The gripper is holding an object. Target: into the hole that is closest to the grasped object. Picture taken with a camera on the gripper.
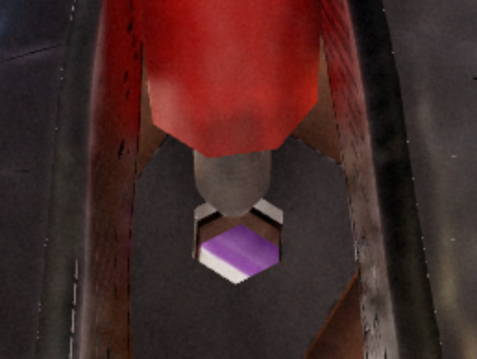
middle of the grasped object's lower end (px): (233, 201)
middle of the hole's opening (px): (238, 234)
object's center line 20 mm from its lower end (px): (230, 98)
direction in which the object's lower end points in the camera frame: [-0.01, 0.62, 0.79]
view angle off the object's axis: 31°
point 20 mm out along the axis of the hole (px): (237, 177)
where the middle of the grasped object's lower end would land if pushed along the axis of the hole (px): (233, 207)
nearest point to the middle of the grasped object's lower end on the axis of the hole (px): (238, 229)
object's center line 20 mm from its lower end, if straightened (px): (232, 140)
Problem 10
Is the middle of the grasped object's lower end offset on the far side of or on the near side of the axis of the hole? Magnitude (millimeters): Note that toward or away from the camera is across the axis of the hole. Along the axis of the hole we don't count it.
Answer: far side, 3.1 mm
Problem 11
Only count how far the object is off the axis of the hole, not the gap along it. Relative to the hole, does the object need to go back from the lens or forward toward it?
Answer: Forward toward the lens, 3.1 mm.
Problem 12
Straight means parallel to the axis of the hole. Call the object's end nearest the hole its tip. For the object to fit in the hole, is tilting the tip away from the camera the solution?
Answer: Yes
